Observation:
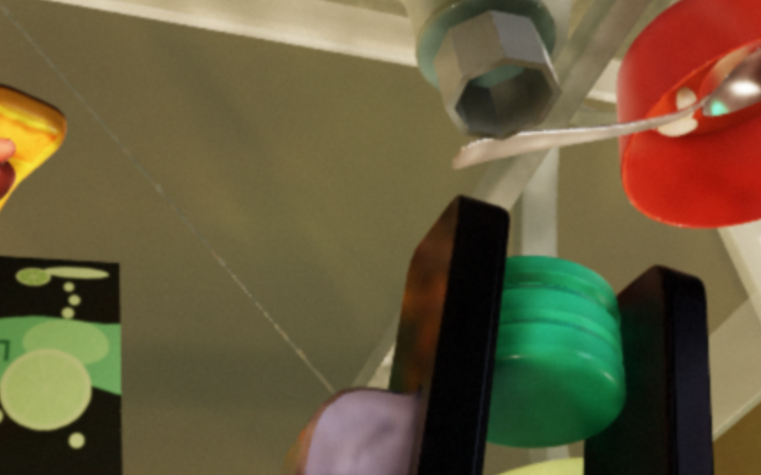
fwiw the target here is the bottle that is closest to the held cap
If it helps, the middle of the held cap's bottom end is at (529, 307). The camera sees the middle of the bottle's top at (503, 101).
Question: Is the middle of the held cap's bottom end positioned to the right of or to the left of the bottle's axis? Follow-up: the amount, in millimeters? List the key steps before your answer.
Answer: Leading end at (529, 307), bottle at (503, 101)
Gap along the axis ≈ 37.7 mm
Pushed straight on, it lands at (475, 119)
Its miss has a component of 31.9 px left
Scale that way ≈ 5.86 px/mm
Offset = 31.9 / 5.86 = 5.4 mm
Answer: Left, 5.4 mm

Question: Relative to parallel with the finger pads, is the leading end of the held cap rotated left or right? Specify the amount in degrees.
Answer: Left, 1°

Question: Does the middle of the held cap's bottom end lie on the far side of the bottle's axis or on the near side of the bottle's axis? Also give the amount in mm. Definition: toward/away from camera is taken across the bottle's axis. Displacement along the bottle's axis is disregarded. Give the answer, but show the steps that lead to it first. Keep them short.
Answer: Leading end at (529, 307), bottle at (503, 101)
Gap along the axis ≈ 37.7 mm
Pushed straight on, it lands at (475, 119)
Its miss has a component of 9.1 px to the far side
Scale that way ≈ 3.91 px/mm
Offset = 9.1 / 3.91 = 2.3 mm
Answer: Far side, 2.3 mm

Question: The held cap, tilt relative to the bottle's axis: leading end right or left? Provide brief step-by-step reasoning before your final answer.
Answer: Leading end at (529, 307)
10 mm back along its center line: (530, 370)
If it were straight, that would be at (547, 370)
The difference has a component of 15.8 px left
At about 7.34 px/mm, that's 15.8 / 7.34 = 2.2 mm
Its back end leans asin(2.2 / 10) = 13° that way, so its leading end points right
Answer: Right

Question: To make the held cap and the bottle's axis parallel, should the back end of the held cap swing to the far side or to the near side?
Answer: Far side

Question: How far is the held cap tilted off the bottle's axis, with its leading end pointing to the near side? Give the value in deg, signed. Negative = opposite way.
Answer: -6

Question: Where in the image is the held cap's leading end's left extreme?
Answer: (443, 317)

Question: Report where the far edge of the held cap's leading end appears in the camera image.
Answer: (542, 355)
